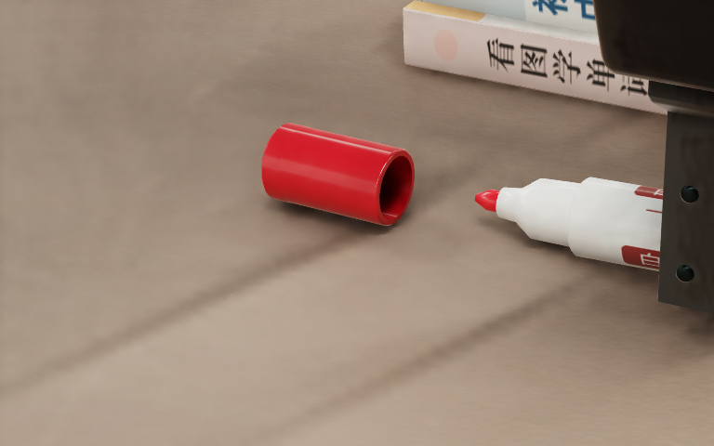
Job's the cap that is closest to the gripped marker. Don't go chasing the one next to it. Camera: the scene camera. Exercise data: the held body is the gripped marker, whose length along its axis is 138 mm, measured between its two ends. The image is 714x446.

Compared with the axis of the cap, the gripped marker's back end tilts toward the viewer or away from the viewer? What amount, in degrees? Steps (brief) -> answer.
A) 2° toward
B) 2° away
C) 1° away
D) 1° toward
Leading end at (476, 197)
30 mm back along its center line: (609, 221)
If it were straight, that would be at (605, 228)
The difference has a component of 2.2 px away from the viewer
At about 1.81 px/mm, that's 2.2 / 1.81 = 1.2 mm
Its back end leans asin(1.2 / 30) = 2° that way, so its leading end points toward the viewer
=> B

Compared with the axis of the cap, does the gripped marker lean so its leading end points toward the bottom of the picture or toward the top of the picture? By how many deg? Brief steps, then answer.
Leading end at (476, 197)
30 mm back along its center line: (609, 221)
If it were straight, that would be at (605, 228)
The difference has a component of 7.7 px toward the top of the picture
At about 4.88 px/mm, that's 7.7 / 4.88 = 1.6 mm
Its back end leans asin(1.6 / 30) = 3° that way, so its leading end points toward the bottom of the picture
=> down, 3°

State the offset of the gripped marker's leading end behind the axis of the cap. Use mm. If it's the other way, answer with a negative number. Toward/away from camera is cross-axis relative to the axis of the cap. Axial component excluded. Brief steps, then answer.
Leading end at (476, 197), cap at (395, 187)
Gap along the axis ≈ 14.9 mm
Pushed straight in, it lands at (414, 183)
Its miss has a component of 17.2 px away from the viewer
Scale that way ≈ 2.13 px/mm
Offset = 17.2 / 2.13 = 8.1 mm
=> 8.1

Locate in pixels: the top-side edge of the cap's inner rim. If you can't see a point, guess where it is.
(403, 155)

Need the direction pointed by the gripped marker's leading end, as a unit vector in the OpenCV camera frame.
[-0.89, -0.16, 0.43]
